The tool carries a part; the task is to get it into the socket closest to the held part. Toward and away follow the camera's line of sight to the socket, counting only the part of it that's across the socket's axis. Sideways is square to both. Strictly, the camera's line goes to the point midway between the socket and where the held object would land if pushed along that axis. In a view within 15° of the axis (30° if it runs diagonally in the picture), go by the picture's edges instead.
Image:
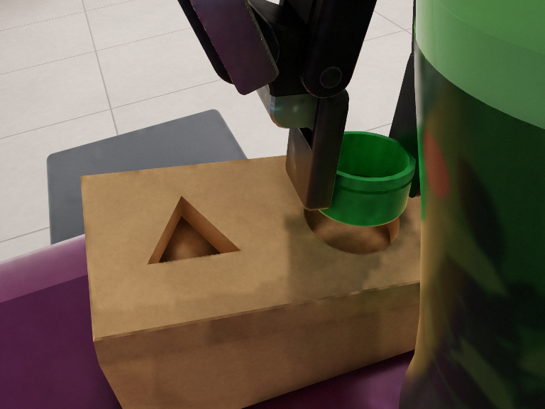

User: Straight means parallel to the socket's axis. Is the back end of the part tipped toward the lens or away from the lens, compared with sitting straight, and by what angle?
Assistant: Away from the lens, 12.8°
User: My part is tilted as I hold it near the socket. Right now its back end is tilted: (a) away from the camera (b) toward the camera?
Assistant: a
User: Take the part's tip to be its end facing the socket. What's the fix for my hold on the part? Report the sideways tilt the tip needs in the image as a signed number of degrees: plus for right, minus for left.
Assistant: -10.1°
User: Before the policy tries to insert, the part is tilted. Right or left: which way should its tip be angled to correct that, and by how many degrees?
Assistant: Left, 10.1 degrees
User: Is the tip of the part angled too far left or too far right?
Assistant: Too far right
